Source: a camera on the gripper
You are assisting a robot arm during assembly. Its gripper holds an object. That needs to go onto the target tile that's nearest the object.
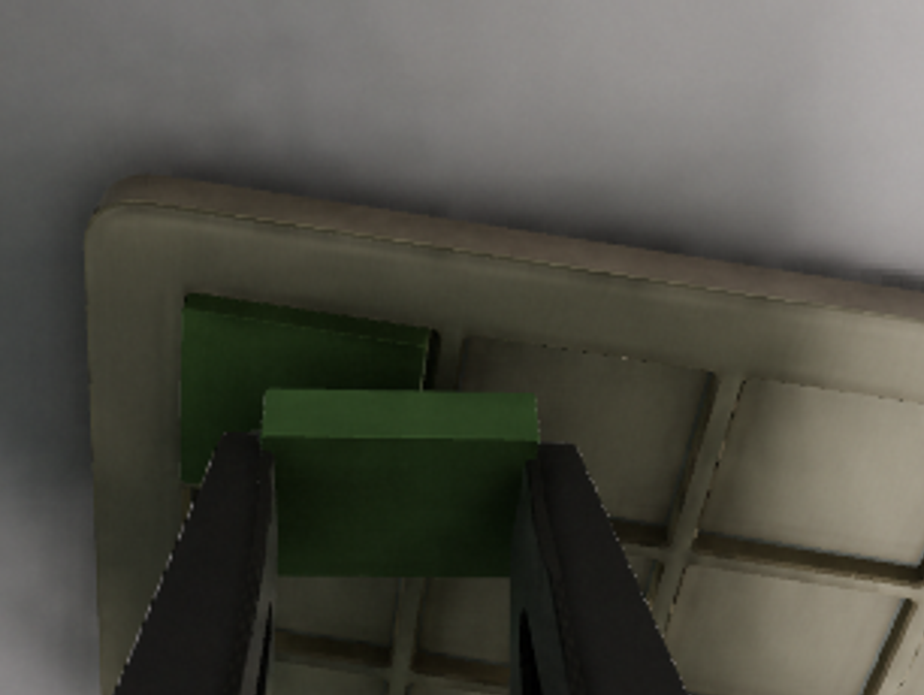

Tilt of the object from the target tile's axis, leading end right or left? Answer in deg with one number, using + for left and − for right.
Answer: 9
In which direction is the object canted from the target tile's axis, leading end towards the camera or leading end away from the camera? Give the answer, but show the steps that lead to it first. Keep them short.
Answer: If it were straight, the object would be seen about 46° from end-on
It's seen about 57° from end-on
Its back end leans 57 - 46 = 11° away from the camera, so its leading end points towards the camera
So: Towards
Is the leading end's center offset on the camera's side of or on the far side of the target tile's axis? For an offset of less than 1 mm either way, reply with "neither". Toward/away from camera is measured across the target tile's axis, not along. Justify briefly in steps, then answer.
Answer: Leading end at (398, 465), target tile at (296, 418)
Gap along the axis ≈ 9.2 mm
Pushed straight on, it lands at (410, 401)
Its miss has a component of 41.9 px towards the camera
Scale that way ≈ 6.99 px/mm
Offset = 41.9 / 6.99 = 6.0 mm
So: Camera's side
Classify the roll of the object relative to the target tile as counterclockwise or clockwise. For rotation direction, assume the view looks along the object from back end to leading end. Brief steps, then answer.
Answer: Across its leading end, its midline runs from (269, 463) to (525, 466)
Matched to the target tile, that would run from (269, 459) to (524, 470)
So it's rolled about 3° counterclockwise
So: Counterclockwise
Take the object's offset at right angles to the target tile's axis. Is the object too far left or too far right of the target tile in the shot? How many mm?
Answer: Right, 11.1 mm
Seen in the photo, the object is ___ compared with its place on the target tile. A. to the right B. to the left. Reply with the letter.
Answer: A
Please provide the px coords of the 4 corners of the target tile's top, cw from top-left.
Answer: (179, 307), (427, 346), (403, 519), (177, 483)
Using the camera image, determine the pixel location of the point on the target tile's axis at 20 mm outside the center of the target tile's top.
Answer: (255, 564)
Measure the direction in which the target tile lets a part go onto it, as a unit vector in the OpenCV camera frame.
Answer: [0.10, -0.56, 0.82]
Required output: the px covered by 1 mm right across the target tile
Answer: 9.5
